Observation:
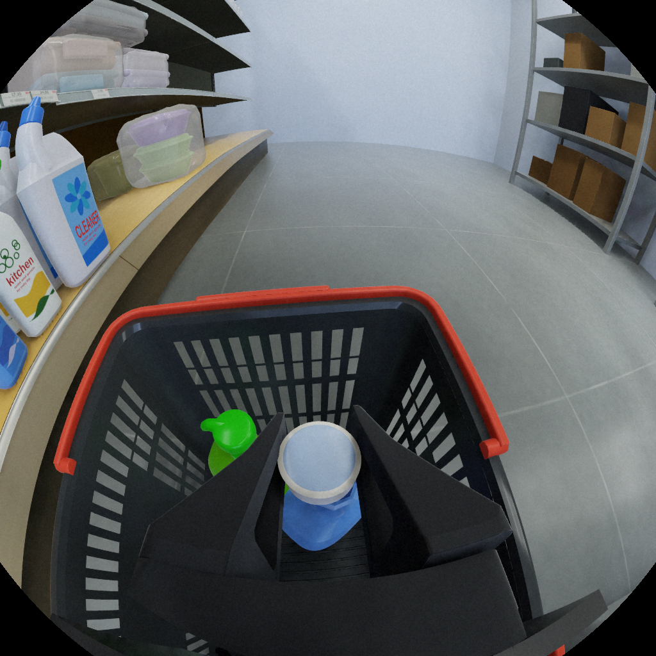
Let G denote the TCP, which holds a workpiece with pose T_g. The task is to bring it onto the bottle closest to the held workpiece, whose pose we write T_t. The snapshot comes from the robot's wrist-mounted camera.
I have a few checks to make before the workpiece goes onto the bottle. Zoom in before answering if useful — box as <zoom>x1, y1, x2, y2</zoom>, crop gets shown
<zoom>250, 400, 380, 530</zoom>
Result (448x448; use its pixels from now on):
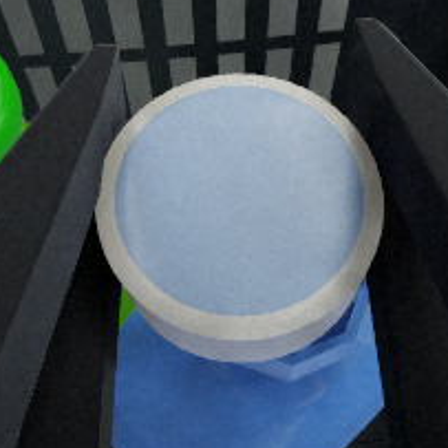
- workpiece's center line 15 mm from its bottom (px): (240, 214)
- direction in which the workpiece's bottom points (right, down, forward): [-0.01, 0.69, 0.72]

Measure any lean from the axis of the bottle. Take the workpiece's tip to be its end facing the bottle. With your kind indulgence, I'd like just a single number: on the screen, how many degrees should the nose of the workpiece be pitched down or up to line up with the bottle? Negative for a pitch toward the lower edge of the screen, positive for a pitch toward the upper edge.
-2°

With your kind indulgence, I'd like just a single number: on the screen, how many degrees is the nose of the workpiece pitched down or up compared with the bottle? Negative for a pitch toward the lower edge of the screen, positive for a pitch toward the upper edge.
+2°
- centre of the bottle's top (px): (289, 283)
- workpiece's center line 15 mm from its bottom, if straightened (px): (239, 210)

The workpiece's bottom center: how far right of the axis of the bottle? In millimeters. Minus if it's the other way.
-6.3

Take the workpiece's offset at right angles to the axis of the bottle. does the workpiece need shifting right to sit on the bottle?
yes

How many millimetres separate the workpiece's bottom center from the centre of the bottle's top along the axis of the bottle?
Hard to tell when looking along the axis: roughly 15 to 30 mm. A side view would settle it.

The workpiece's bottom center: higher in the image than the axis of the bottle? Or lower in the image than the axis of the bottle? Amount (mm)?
0.3 mm lower
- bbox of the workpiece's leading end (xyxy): [120, 137, 364, 363]
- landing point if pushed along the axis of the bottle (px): (244, 285)
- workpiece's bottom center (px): (241, 247)
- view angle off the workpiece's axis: 14°
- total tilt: 2°
